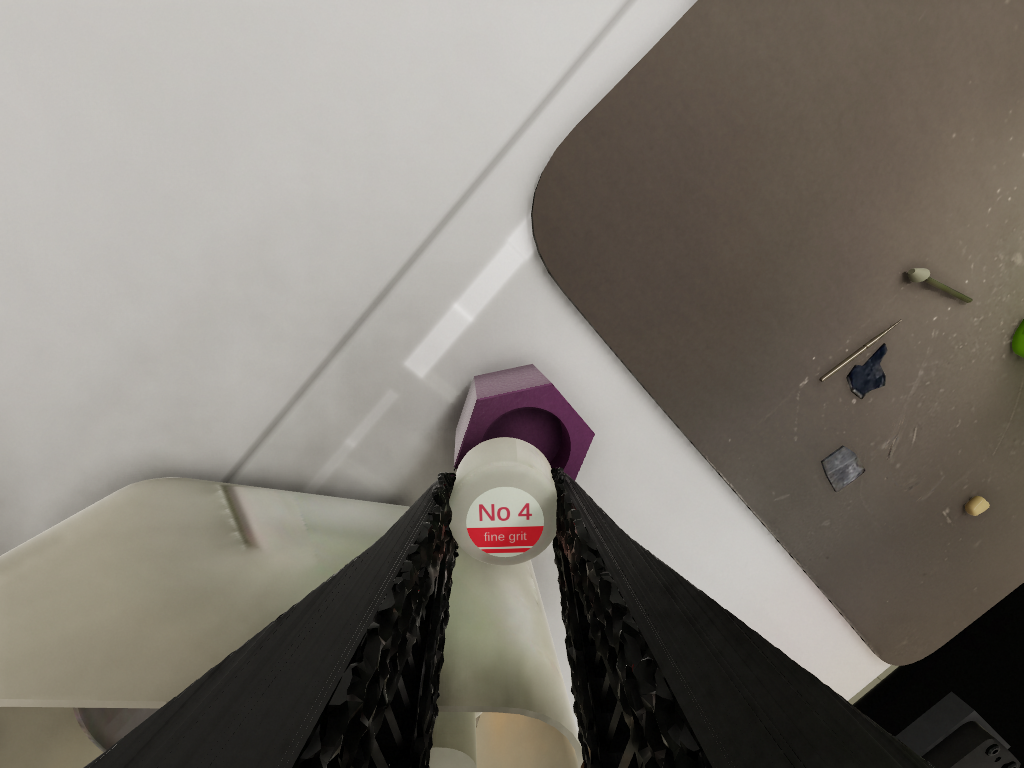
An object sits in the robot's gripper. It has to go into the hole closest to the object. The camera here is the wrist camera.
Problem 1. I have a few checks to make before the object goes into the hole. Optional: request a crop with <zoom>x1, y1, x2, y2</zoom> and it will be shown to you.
<zoom>380, 320, 650, 590</zoom>
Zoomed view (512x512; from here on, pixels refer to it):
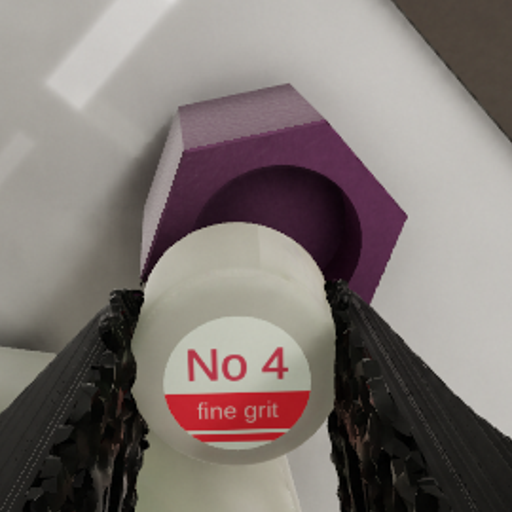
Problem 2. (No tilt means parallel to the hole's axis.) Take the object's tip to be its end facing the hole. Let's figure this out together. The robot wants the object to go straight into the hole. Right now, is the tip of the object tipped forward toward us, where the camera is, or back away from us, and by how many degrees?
Back away from us, 6 degrees.
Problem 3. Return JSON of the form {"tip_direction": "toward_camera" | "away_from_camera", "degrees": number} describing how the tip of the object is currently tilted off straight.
{"tip_direction": "away_from_camera", "degrees": 6}
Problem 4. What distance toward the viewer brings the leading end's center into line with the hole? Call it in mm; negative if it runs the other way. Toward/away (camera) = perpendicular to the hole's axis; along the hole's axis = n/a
1
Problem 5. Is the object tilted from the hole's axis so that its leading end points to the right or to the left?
Right
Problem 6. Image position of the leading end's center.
(236, 310)
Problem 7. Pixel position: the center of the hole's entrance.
(277, 248)
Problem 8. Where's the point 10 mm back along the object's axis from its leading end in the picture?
(236, 343)
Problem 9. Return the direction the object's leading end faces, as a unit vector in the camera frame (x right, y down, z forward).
[-0.02, -0.19, 0.98]
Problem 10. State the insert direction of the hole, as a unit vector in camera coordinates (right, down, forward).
[-0.14, -0.26, 0.96]
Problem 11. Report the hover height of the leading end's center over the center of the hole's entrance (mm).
14
